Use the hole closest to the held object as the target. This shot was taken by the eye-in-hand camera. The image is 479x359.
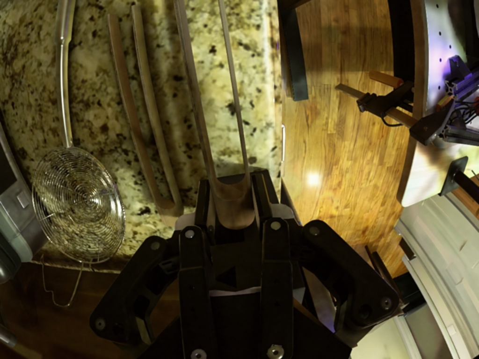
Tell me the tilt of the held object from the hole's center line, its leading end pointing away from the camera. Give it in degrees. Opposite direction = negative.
-1
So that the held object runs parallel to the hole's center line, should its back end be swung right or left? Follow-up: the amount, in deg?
1 degree left
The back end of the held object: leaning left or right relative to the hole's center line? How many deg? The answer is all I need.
1 degree right
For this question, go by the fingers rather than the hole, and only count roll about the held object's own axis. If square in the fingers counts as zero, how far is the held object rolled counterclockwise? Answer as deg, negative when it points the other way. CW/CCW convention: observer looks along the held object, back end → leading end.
1
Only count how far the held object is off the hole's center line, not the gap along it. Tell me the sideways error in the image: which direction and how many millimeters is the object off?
Right, 10.6 mm
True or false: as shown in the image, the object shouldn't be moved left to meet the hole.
False
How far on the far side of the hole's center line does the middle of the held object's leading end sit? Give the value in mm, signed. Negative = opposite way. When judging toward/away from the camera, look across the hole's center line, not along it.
2.7
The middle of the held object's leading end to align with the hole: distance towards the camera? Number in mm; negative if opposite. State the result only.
2.7
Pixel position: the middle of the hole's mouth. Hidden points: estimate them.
(226, 233)
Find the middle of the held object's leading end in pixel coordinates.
(238, 220)
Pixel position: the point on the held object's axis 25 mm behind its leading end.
(233, 193)
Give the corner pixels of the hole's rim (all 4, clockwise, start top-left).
(210, 226), (242, 221), (244, 241), (209, 245)
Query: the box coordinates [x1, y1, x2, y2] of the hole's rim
[209, 221, 244, 245]
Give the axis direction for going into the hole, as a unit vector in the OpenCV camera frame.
[0.14, 0.82, 0.55]
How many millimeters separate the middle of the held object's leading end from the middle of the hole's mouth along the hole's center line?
7.7 mm
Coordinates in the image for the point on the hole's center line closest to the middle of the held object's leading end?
(224, 226)
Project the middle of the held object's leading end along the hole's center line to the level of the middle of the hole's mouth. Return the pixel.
(239, 227)
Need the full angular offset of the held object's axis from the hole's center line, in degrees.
2
